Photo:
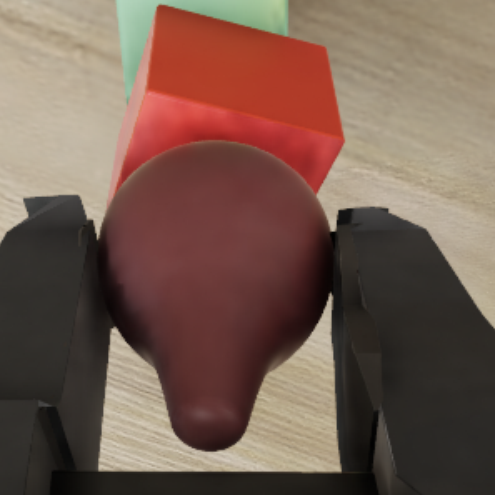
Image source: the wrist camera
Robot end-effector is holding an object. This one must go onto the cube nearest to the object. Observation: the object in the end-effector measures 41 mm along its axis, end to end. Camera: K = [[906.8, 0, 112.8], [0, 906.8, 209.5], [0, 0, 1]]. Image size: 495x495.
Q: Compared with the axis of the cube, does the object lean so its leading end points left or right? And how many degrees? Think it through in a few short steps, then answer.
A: Leading end at (215, 222)
30 mm back along its center line: (210, 366)
If it were straight, that would be at (213, 375)
The difference has a component of 2.9 px left
At about 8.39 px/mm, that's 2.9 / 8.39 = 0.3 mm
Its rear end leans asin(0.3 / 30) = 1° that way, so its leading end points right
So: Right, 1 degree
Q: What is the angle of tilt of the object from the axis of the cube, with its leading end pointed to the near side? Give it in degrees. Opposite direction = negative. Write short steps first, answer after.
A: If it were straight, the object would be seen about 38° from end-on
It's seen about 35° from end-on
Its rear end leans 38 - 35 = 3° to the near side, so its leading end points to the far side
So: -3
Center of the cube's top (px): (215, 194)
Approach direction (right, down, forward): [0.10, -0.60, 0.79]
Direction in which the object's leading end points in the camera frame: [0.11, -0.56, 0.82]
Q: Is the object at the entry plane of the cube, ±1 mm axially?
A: No
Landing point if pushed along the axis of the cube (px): (215, 195)
